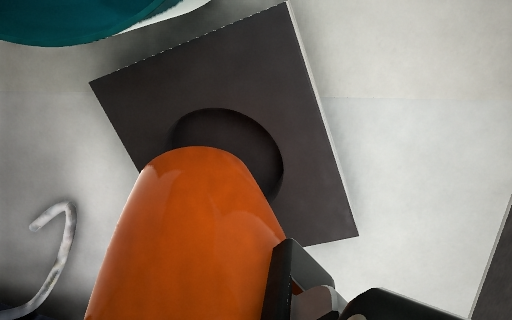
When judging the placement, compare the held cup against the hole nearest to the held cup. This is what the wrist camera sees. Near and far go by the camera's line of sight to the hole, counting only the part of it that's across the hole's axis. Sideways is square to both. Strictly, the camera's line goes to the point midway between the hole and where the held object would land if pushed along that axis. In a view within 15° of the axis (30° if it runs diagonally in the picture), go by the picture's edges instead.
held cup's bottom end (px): (195, 186)
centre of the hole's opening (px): (220, 168)
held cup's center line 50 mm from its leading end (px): (201, 290)
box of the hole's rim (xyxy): [159, 107, 283, 220]
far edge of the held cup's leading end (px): (175, 218)
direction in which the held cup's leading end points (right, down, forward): [-0.16, -0.69, 0.70]
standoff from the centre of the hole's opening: 11.0 mm
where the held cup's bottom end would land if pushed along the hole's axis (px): (202, 174)
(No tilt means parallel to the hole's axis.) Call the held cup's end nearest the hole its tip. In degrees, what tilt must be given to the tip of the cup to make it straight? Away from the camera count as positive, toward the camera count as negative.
+8°
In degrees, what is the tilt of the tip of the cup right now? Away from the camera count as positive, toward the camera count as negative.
-8°
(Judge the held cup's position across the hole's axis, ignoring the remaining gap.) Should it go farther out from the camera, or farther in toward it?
Farther in toward the camera, 8.0 mm.
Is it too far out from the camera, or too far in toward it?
Too far out from the camera, 8.0 mm.
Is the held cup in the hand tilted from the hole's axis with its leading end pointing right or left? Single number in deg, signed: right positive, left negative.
-24
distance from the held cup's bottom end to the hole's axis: 10.0 mm
